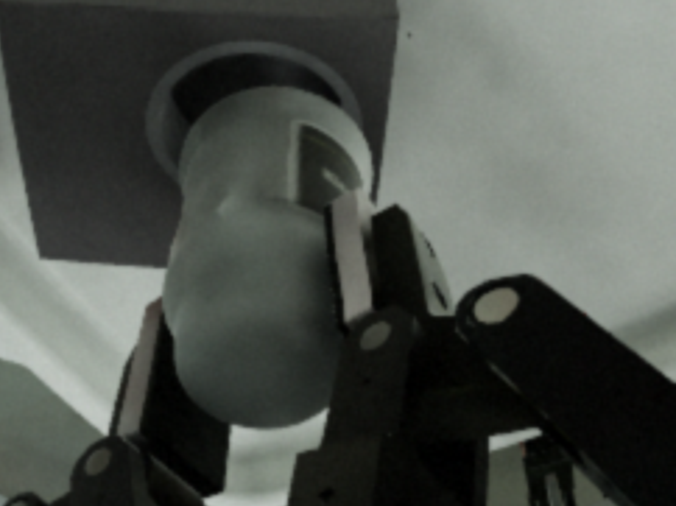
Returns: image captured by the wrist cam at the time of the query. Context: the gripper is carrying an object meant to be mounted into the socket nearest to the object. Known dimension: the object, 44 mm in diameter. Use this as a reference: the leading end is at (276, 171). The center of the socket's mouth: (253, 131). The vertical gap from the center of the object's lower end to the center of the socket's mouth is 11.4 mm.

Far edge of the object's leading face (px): (271, 249)
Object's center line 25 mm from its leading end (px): (271, 230)
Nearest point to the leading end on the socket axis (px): (251, 162)
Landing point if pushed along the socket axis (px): (277, 140)
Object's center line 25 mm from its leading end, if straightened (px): (273, 249)
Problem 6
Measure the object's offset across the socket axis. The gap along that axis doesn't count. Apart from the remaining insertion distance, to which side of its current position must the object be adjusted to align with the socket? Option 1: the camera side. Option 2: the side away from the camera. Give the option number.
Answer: 1
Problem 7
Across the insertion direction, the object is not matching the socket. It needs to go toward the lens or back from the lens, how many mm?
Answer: Toward the lens, 2.1 mm.
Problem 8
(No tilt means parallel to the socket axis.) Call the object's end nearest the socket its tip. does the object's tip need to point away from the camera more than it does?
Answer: no
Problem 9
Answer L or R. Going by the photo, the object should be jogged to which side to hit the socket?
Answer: L
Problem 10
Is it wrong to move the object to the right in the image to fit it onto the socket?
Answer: Yes
